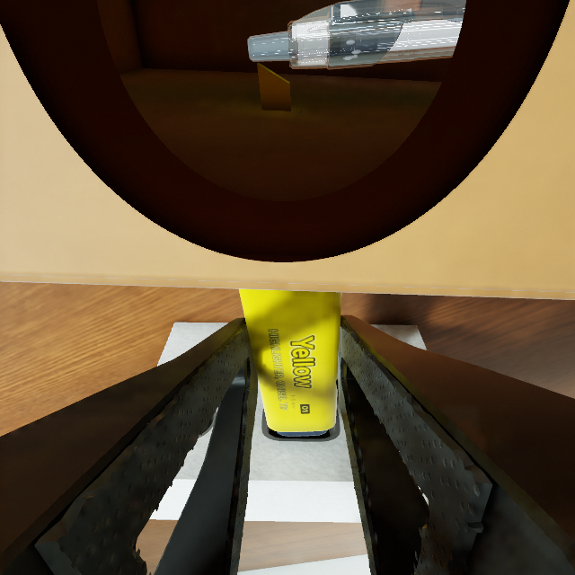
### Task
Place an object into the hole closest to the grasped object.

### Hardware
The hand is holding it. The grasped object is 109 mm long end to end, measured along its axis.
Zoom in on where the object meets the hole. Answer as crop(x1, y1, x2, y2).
crop(170, 270, 400, 500)
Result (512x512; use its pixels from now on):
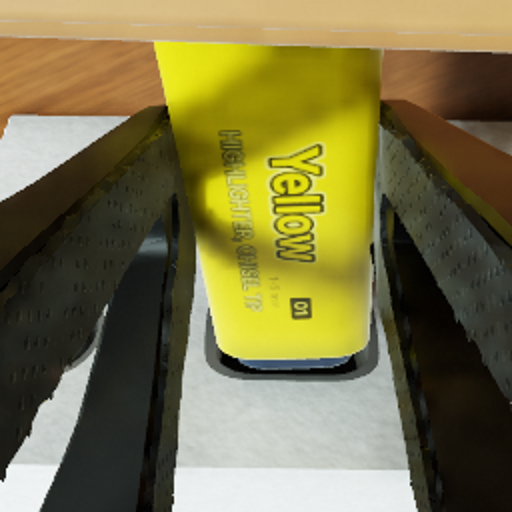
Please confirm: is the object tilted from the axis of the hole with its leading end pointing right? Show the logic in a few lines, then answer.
Leading end at (294, 343)
50 mm back along its center line: (277, 129)
If it were straight, that would be at (308, 131)
The difference has a component of 31.6 px left
At about 8.3 px/mm, that's 31.6 / 8.3 = 3.8 mm
Its tail end leans asin(3.8 / 50) = 4° that way, so its leading end points right
Final answer: Yes
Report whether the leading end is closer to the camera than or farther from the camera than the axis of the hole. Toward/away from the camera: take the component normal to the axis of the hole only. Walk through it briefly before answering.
Leading end at (294, 343), hole at (291, 331)
Gap along the axis ≈ 1.7 mm
Pushed straight in, it lands at (293, 349)
Its miss has a component of 17.3 px closer to the camera
Scale that way ≈ 5.7 px/mm
Offset = 17.3 / 5.7 = 3.0 mm
Final answer: Closer
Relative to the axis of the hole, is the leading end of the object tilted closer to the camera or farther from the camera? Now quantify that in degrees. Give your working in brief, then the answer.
Leading end at (294, 343)
50 mm back along its center line: (277, 129)
If it were straight, that would be at (308, 131)
The difference has a component of 0.7 px farther from the camera
At about 6.03 px/mm, that's 0.7 / 6.03 = 0.1 mm
Its tail end leans asin(0.1 / 50) = 0° that way
Final answer: 0°
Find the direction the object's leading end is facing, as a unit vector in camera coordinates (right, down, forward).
[0.07, 0.78, 0.62]
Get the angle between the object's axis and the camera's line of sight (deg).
28
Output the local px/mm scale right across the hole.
5.9
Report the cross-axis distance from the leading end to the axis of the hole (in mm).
3.1
